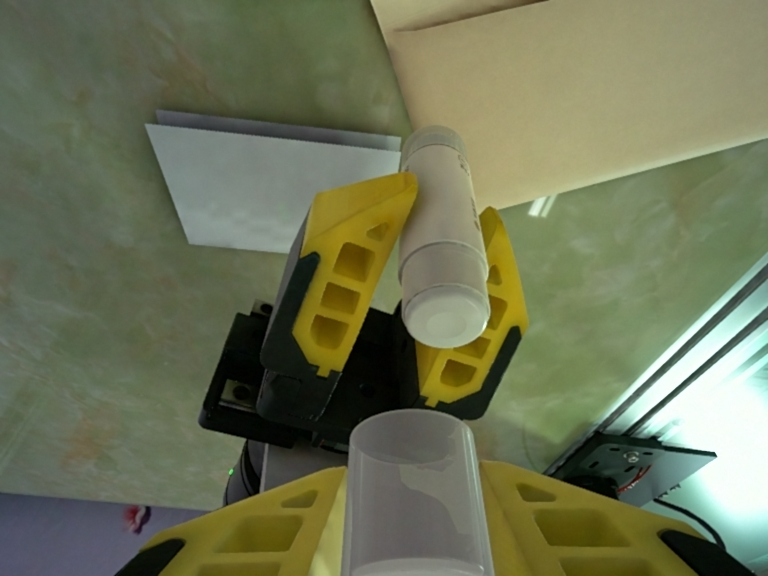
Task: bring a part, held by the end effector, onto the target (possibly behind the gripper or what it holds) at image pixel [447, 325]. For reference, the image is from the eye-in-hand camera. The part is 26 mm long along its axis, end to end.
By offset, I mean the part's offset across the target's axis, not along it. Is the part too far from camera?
Yes

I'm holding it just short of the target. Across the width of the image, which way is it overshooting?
To the left.

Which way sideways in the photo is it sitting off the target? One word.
left
